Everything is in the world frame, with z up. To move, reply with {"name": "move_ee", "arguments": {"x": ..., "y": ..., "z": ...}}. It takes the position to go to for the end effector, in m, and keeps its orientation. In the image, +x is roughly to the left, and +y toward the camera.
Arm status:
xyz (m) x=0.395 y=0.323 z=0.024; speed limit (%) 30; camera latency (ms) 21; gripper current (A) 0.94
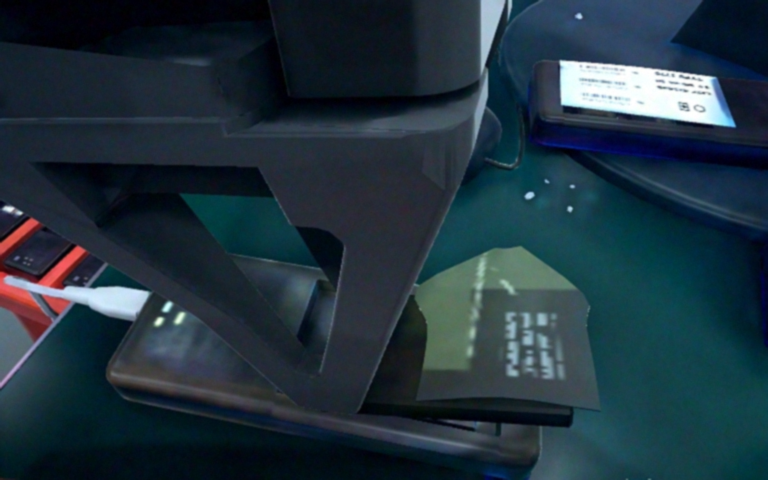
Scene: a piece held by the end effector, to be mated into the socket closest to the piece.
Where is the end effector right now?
x=0.395 y=0.323 z=0.024

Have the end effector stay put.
{"name": "move_ee", "arguments": {"x": 0.395, "y": 0.323, "z": 0.024}}

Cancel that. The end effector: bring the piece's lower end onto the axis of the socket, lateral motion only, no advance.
{"name": "move_ee", "arguments": {"x": 0.407, "y": 0.315, "z": 0.024}}
